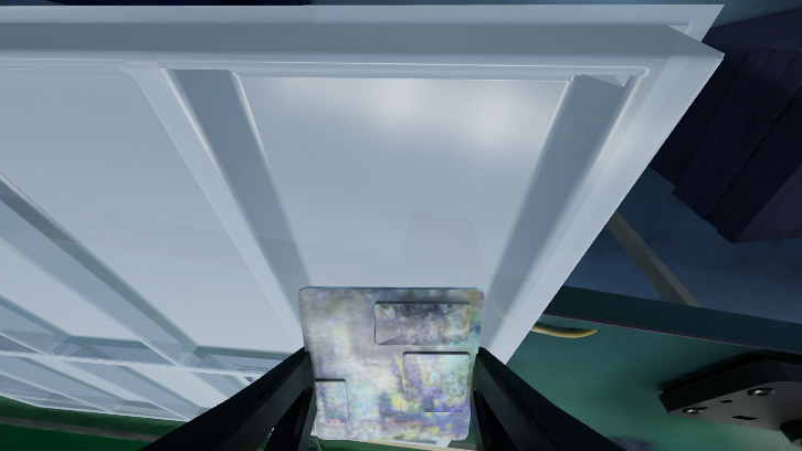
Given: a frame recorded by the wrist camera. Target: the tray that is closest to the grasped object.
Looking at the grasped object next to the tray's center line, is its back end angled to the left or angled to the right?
right
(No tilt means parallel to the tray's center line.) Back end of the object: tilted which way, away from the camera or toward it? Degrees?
Toward the camera, 25°
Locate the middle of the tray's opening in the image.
(394, 314)
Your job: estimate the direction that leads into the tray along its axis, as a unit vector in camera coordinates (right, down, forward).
[0.08, -0.68, 0.73]
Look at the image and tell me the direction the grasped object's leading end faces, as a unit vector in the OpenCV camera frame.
[0.00, -0.32, 0.95]
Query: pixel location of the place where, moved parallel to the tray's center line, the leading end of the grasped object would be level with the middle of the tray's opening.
(396, 315)
